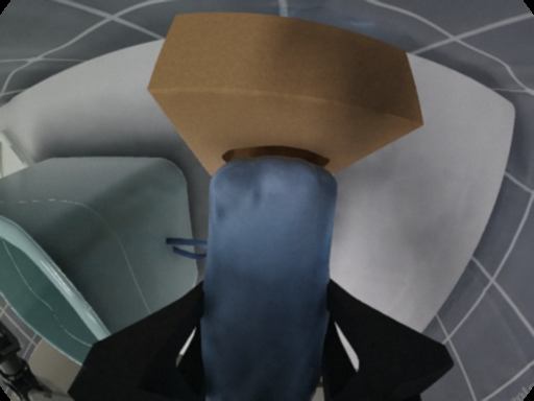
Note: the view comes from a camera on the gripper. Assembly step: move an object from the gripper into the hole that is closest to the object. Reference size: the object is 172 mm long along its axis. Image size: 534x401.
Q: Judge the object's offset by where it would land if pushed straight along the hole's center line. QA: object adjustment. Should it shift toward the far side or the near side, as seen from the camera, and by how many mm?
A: Far side, 18.1 mm
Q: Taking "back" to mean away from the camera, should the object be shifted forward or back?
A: back
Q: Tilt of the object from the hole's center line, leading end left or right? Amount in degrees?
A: left, 1 degree
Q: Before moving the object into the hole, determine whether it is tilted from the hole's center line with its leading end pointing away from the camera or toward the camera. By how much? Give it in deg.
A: away, 1 degree
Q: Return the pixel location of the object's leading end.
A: (274, 165)
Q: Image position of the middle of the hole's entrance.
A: (275, 162)
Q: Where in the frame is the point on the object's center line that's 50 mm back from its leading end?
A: (268, 277)
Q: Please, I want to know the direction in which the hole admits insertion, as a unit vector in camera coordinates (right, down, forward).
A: [0.06, -0.99, 0.09]
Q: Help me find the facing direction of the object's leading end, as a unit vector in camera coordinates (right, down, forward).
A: [0.05, -0.99, 0.11]
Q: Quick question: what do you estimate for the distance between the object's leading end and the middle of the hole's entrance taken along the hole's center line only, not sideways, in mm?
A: 6.6 mm
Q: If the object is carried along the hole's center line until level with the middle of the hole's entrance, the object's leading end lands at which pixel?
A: (274, 151)
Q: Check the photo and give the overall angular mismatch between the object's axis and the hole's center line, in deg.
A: 1 degree
